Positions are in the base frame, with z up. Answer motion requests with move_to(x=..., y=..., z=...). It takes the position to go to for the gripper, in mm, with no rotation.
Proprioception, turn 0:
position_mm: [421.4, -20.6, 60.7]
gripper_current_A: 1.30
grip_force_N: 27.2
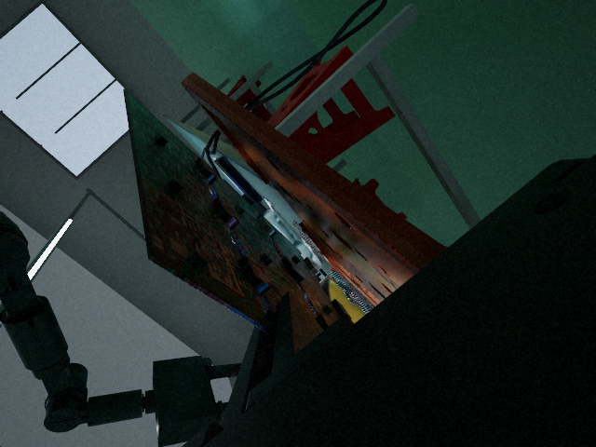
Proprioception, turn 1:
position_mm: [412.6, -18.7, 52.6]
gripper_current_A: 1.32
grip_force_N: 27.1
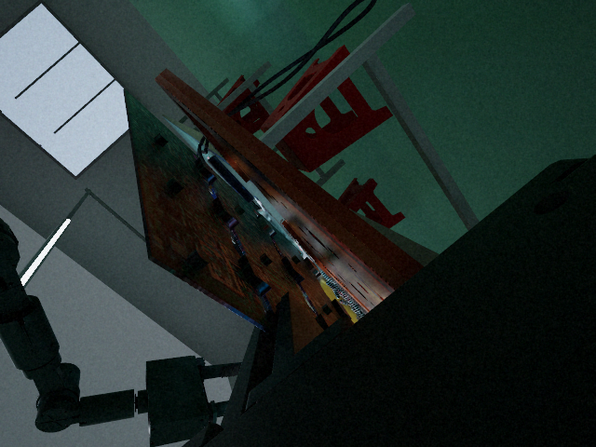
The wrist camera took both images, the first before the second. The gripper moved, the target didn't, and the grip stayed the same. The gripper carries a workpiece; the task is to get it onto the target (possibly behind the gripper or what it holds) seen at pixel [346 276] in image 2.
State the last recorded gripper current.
1.32 A

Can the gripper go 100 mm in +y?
move_to(x=412.6, y=81.3, z=52.6)
